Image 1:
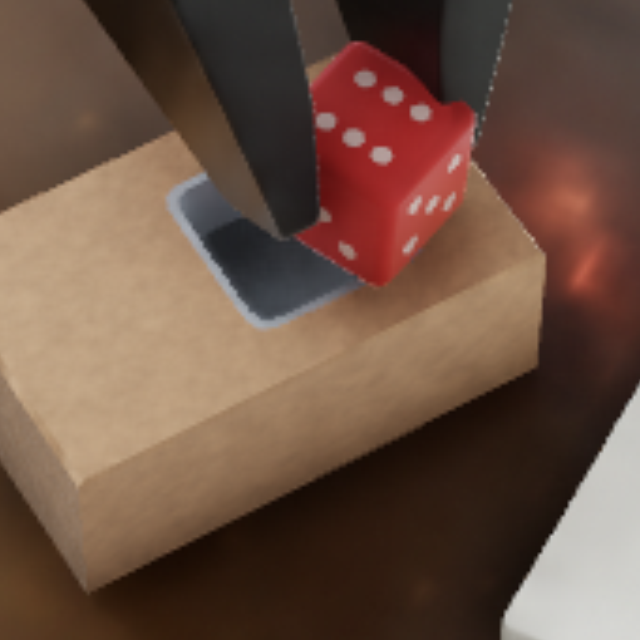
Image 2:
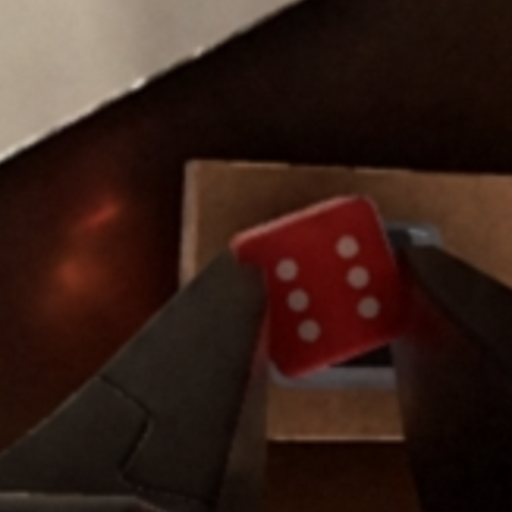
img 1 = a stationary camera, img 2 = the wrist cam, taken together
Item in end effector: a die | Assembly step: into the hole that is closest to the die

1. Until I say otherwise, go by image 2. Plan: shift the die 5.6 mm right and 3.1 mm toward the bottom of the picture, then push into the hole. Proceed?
No. Tilt the die's back end 3 degrees right, pivoting on its leading end. Turn it 23 degrees clockwise, as seen from its back end. Then make that move, and push it straight in.
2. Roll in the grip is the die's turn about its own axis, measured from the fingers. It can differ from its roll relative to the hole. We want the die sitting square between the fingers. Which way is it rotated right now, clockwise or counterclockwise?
Right now it's rotated counterclockwise, by 20°.
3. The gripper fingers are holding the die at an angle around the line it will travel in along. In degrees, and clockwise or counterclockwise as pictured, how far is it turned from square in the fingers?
20 degrees, counterclockwise
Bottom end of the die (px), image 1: [362, 210]
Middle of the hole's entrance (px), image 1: [293, 222]
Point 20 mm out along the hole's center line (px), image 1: [292, 89]
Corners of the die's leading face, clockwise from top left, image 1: [345, 123], [470, 200], [381, 299], [255, 220]
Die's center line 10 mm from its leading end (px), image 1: [370, 144]
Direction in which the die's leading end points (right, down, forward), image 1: [-0.03, 0.54, 0.84]
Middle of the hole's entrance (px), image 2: [357, 305]
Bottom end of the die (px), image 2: [308, 278]
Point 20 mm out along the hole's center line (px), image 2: [406, 331]
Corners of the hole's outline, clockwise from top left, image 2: [285, 224], [435, 230], [425, 382], [276, 379]
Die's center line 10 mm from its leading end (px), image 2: [322, 285]
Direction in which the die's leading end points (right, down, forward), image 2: [-0.01, 0.05, 1.00]
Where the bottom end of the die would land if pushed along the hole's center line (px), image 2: [306, 277]
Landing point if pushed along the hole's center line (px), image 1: [362, 218]
